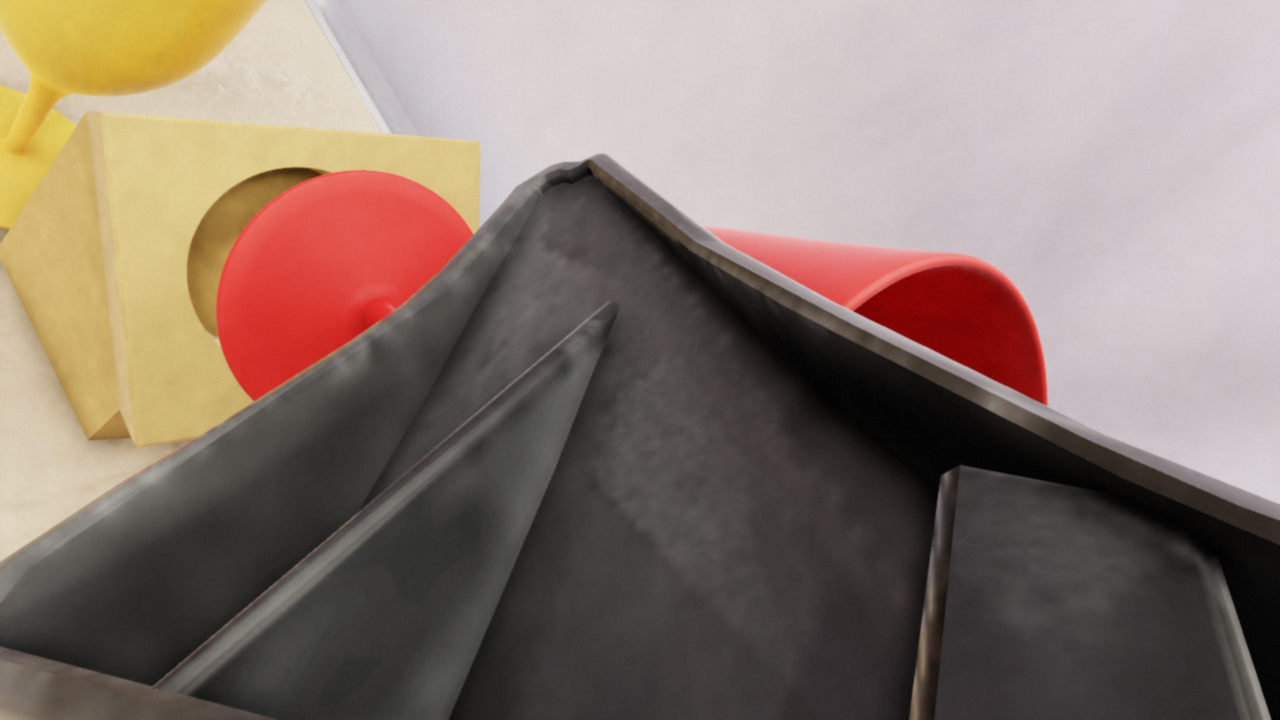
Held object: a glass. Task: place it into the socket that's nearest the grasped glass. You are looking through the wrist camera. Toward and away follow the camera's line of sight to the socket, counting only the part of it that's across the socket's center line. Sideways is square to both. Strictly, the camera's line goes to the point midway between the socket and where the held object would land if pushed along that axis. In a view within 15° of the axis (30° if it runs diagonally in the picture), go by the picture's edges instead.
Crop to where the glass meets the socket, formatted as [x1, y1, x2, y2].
[0, 0, 620, 620]
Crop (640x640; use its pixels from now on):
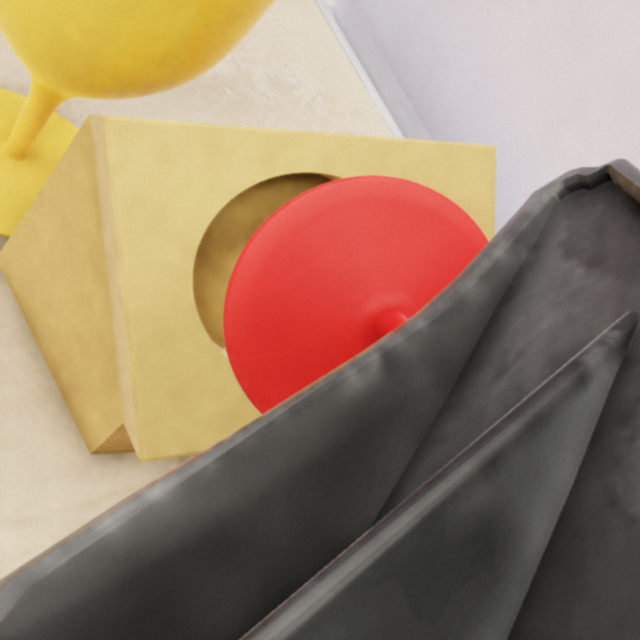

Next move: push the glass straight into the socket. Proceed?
Not yet. Shift the glass 9.8 mm further from the camera. Then slide it straight in.

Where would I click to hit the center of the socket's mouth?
[316, 284]

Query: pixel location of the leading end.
[376, 318]

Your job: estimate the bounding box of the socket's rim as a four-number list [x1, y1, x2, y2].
[193, 172, 421, 387]

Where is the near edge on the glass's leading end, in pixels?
[243, 245]

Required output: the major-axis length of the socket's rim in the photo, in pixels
228

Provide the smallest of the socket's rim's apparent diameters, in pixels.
215

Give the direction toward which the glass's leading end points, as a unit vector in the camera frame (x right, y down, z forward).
[-0.64, -0.26, 0.72]

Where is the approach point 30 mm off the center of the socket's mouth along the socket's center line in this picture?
[344, 299]

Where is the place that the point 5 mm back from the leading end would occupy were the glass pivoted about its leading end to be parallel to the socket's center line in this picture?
[383, 321]

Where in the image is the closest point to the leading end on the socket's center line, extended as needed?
[407, 333]

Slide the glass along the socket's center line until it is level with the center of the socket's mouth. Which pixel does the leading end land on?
[290, 270]
